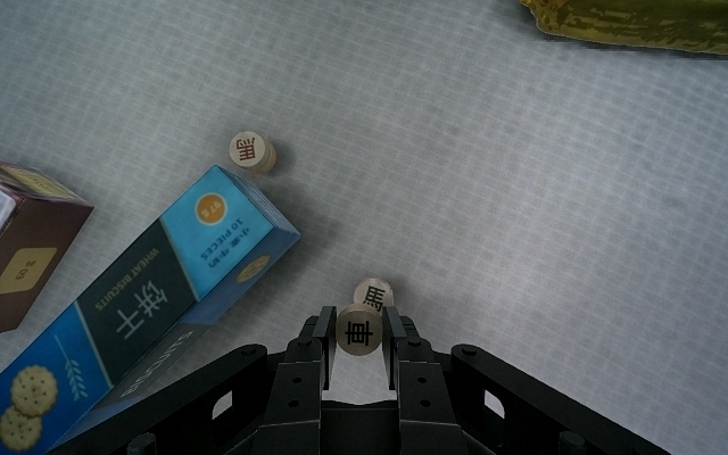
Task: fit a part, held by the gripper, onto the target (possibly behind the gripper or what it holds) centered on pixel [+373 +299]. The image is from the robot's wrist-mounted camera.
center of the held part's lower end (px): [359, 324]
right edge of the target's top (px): [393, 299]
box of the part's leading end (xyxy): [336, 302, 382, 346]
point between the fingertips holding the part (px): [359, 330]
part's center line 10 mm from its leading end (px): [359, 332]
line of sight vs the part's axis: 23.1°
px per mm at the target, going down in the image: 1.7
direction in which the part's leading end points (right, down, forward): [-0.01, -0.09, 1.00]
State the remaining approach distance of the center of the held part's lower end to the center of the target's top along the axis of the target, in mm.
Unclear when looking along the axis: roughly 20 to 40 mm. A side view would help.
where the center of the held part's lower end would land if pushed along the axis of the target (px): [361, 314]
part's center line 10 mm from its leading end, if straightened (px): [357, 329]
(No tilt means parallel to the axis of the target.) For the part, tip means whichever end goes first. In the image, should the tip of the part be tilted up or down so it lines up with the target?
down
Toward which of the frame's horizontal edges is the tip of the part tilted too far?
Toward the top edge
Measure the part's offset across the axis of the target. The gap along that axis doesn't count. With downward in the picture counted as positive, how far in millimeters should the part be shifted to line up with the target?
-9.5 mm
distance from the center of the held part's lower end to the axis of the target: 11.7 mm
